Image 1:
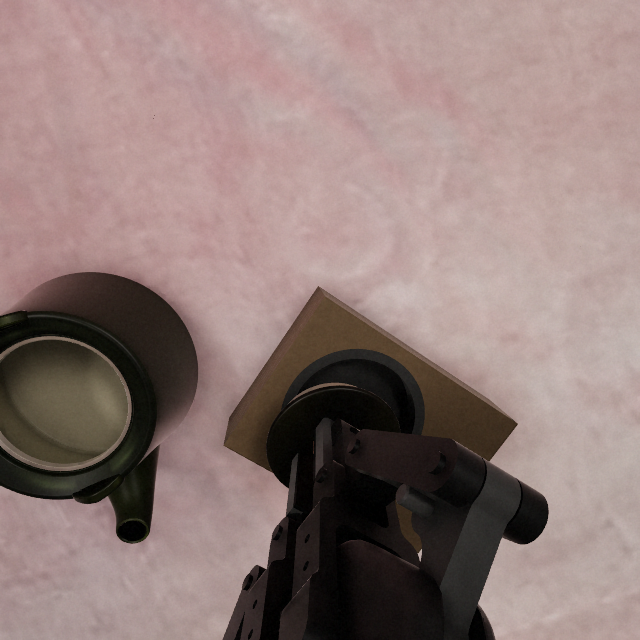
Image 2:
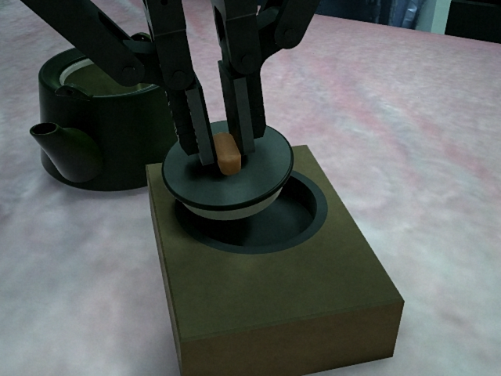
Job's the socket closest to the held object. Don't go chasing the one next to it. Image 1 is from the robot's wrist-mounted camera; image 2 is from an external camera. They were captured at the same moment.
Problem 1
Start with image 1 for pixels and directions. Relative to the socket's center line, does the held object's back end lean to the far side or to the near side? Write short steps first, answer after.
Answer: If it were straight, the held object would be seen about 26° from end-on
It's seen about 37° from end-on
Its back end leans 37 - 26 = 11° to the far side, so its leading end points to the near side
So: far side
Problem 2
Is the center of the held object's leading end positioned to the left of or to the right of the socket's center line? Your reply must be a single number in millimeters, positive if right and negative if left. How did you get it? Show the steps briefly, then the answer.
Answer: Leading end at (330, 428), socket at (353, 419)
Gap along the axis ≈ 6.8 mm
Pushed straight in, it lands at (328, 422)
Its miss has a component of 24.5 px left
Scale that way ≈ 2.11 px/mm
Offset = 24.5 / 2.11 = 11.6 mm
So: -11.6
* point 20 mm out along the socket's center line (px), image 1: (361, 438)
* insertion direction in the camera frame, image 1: [-0.10, -0.22, 0.97]
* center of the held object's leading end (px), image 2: (230, 182)
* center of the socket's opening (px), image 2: (251, 203)
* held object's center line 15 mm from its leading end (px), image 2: (226, 157)
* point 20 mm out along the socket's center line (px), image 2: (251, 166)
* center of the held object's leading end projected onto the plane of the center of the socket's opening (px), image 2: (230, 194)
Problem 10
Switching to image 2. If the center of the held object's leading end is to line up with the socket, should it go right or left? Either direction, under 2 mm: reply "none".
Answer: right
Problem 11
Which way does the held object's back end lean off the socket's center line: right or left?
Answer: left
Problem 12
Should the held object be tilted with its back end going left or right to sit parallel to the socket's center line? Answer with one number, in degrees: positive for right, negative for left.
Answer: 6
